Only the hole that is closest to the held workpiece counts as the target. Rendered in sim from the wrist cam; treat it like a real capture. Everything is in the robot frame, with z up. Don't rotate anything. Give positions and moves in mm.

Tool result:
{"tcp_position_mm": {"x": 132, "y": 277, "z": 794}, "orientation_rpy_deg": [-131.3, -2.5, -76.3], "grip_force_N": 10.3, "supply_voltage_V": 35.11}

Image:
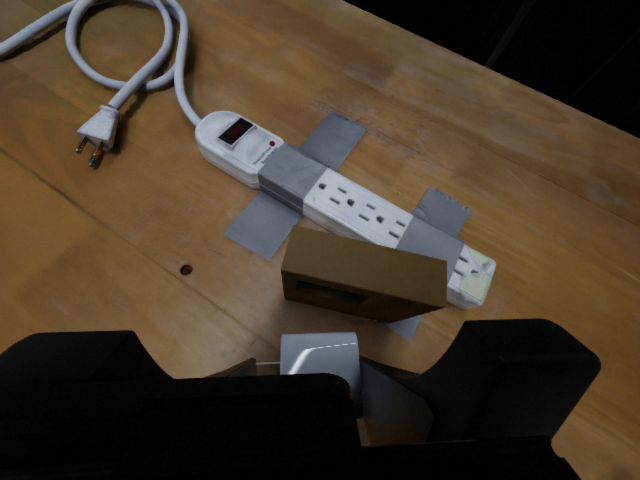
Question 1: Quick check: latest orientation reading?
[-131.3, -2.5, -76.3]
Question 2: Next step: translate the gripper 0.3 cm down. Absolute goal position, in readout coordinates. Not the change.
{"x": 132, "y": 277, "z": 791}
